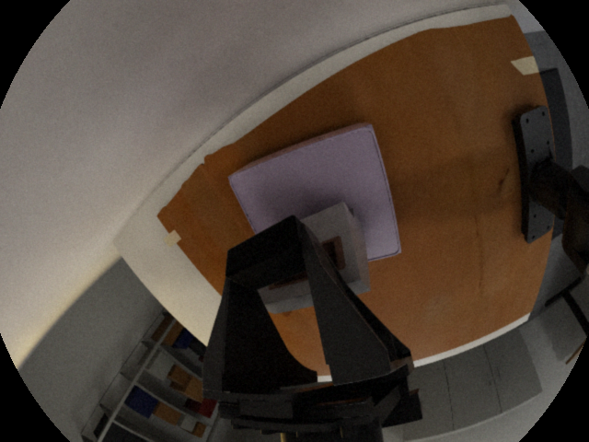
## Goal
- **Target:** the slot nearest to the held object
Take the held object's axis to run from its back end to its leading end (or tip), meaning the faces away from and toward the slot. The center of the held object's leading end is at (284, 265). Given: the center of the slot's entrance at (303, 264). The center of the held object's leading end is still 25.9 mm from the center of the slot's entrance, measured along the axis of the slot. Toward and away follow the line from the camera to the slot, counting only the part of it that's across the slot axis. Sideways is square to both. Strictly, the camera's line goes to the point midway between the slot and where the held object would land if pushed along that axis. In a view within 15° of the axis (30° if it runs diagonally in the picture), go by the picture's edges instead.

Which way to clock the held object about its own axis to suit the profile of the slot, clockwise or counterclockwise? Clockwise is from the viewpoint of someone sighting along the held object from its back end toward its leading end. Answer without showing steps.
clockwise
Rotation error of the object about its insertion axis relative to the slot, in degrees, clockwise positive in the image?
-5.3
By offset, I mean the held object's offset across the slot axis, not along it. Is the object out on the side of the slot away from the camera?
No
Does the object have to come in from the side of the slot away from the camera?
No
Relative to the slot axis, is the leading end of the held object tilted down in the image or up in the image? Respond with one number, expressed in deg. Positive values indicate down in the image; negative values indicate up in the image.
-0.7
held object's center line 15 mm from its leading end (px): (268, 255)
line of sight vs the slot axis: 40.5°
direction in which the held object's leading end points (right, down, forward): [0.55, 0.53, 0.65]
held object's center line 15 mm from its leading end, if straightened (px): (269, 255)
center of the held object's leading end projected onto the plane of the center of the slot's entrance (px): (305, 280)
